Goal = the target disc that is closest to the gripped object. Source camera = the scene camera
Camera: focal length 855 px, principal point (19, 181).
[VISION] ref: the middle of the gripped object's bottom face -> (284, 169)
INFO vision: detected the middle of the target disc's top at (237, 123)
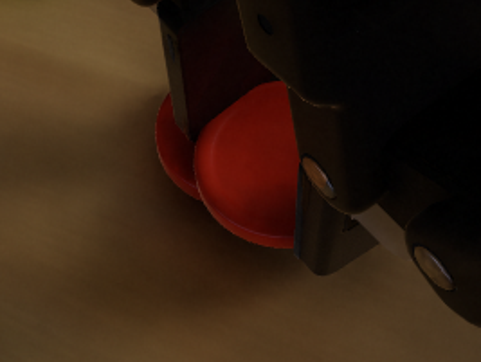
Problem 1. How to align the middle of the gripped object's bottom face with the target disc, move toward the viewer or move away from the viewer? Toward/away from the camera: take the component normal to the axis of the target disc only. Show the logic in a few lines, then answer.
Bottom at (284, 169), target disc at (237, 123)
Gap along the axis ≈ 3.1 mm
Pushed straight on, it lands at (284, 177)
Its miss has a component of 52.3 px toward the viewer
Scale that way ≈ 4.57 px/mm
Offset = 52.3 / 4.57 = 11.4 mm
=> Away
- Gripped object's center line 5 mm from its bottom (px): (284, 156)
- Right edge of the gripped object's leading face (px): (379, 170)
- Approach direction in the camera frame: [0.22, 0.47, 0.85]
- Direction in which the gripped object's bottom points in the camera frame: [0.26, 0.45, 0.86]
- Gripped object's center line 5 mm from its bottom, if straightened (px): (286, 155)
